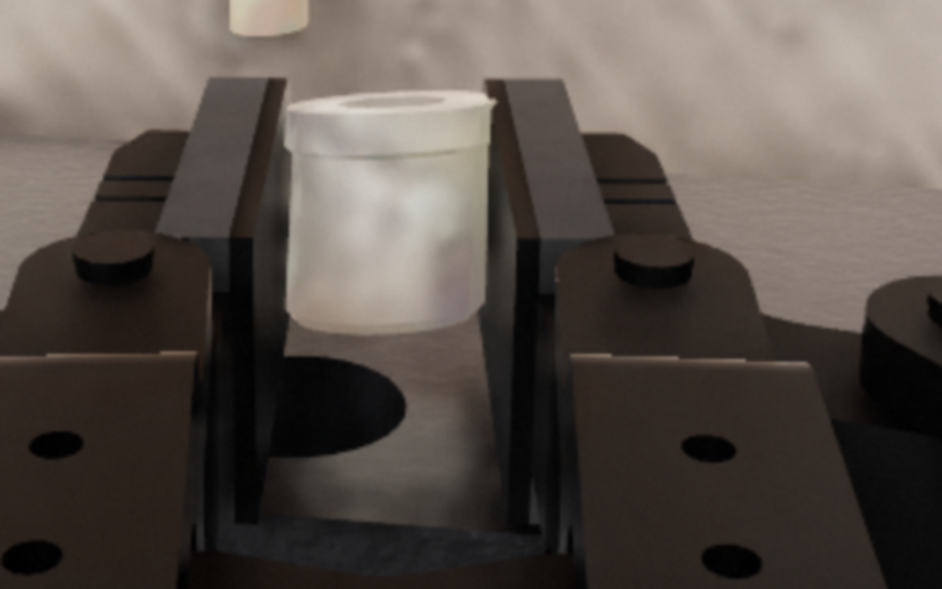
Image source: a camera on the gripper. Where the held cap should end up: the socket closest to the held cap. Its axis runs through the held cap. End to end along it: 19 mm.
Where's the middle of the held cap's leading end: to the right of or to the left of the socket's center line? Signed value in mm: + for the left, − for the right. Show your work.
Leading end at [380, 321], socket at [294, 403]
Gap along the axis ≈ 6.2 mm
Pushed straight in, it lands at [378, 389]
Its miss has a component of 84.1 px to the right
Scale that way ≈ 12.03 px/mm
Offset = 84.1 / 12.03 = 7.0 mm
Final answer: -7.0
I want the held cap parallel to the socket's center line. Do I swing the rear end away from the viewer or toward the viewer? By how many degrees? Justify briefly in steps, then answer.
If it were straight, the held cap would be seen about 66° from end-on
It's seen about 78° from end-on
Its rear end leans 78 - 66 = 12° away from the viewer, so its leading end points toward the viewer
Final answer: Toward, 12 degrees
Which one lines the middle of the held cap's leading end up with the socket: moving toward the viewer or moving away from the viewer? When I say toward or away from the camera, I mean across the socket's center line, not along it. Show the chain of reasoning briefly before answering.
Leading end at [380, 321], socket at [294, 403]
Gap along the axis ≈ 6.2 mm
Pushed straight in, it lands at [378, 389]
Its miss has a component of 15.5 px away from the viewer
Scale that way ≈ 5.35 px/mm
Offset = 15.5 / 5.35 = 2.9 mm
Final answer: Toward
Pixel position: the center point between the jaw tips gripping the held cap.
[384, 214]
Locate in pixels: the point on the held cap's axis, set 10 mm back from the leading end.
[385, 201]
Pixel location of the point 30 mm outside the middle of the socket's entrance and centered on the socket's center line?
[299, 51]
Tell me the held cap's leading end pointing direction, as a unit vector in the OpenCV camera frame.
[-0.04, 1.00, 0.08]
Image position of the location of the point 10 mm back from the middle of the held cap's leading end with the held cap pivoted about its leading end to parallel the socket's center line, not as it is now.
[384, 207]
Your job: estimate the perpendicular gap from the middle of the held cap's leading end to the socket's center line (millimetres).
7.6 mm
